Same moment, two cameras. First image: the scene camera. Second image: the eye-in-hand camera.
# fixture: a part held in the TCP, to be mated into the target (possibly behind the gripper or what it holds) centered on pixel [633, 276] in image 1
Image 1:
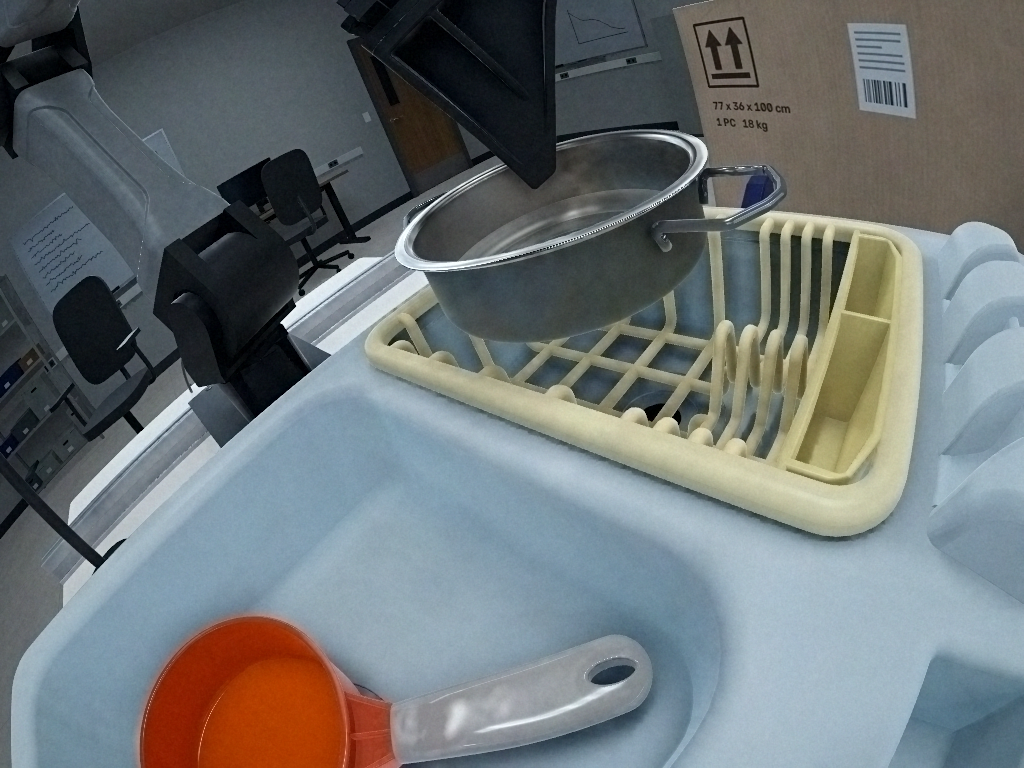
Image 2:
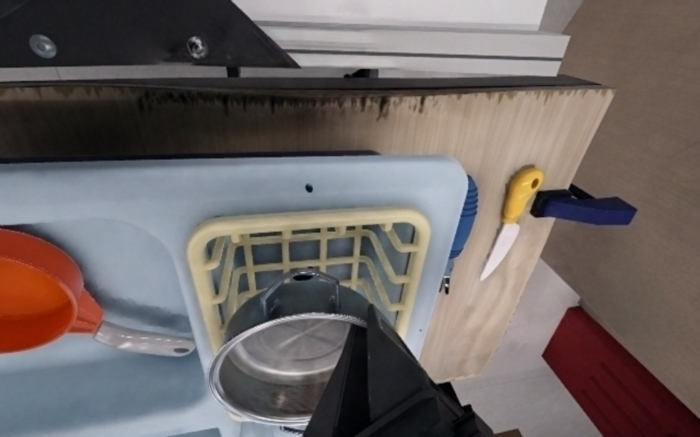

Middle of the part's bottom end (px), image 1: [573, 263]
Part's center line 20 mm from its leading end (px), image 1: [554, 210]
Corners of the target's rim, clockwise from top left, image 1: [366, 338], [546, 210], [905, 232], [871, 500]
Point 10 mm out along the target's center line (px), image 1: [626, 249]
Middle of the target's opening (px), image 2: [317, 335]
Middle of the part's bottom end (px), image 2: [305, 331]
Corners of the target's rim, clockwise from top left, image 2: [196, 236], [425, 220], [387, 392], [237, 419]
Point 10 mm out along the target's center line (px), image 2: [319, 348]
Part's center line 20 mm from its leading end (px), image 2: [306, 360]
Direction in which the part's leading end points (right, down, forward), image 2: [-0.15, -0.55, 0.82]
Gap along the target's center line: 8.2 mm
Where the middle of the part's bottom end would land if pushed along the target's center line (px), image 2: [303, 320]
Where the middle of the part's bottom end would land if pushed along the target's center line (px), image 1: [579, 284]
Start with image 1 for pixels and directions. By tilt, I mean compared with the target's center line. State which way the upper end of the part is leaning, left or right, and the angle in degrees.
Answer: Left, 2 degrees
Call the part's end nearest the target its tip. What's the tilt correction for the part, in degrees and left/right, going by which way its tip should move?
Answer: 2° left
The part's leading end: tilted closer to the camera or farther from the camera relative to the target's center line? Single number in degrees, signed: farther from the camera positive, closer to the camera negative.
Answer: 3
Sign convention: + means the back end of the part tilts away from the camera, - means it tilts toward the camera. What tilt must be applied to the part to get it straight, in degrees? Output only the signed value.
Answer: +3
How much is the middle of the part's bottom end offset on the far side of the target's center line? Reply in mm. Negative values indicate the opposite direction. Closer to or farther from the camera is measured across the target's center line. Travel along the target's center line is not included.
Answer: 3.5
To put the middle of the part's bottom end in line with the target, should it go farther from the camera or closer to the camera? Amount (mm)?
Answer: 3.5 mm closer
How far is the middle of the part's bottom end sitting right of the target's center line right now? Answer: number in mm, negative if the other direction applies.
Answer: -18.4
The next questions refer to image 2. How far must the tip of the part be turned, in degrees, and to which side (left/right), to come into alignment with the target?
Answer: 4 degrees, left
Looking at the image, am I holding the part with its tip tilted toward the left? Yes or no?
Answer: No
